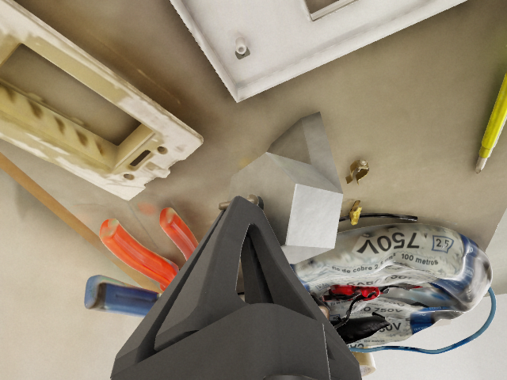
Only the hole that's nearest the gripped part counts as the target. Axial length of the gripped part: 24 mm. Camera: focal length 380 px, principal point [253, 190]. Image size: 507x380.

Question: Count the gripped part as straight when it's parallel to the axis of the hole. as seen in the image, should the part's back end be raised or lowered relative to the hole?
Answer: it should be raised.

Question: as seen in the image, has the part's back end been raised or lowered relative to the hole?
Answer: it's been lowered.

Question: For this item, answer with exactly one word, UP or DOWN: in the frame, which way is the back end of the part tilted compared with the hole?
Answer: DOWN

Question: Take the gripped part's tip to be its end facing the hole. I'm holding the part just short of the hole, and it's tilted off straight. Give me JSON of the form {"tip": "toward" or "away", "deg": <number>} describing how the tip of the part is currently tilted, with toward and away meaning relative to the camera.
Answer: {"tip": "away", "deg": 12.5}

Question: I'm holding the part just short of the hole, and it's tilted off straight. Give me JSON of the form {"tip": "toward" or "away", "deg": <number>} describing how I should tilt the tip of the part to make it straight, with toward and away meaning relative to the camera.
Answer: {"tip": "toward", "deg": 12.5}

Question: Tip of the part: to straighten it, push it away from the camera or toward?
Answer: Toward

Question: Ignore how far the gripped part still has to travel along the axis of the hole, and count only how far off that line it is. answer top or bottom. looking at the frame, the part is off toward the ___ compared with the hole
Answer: top
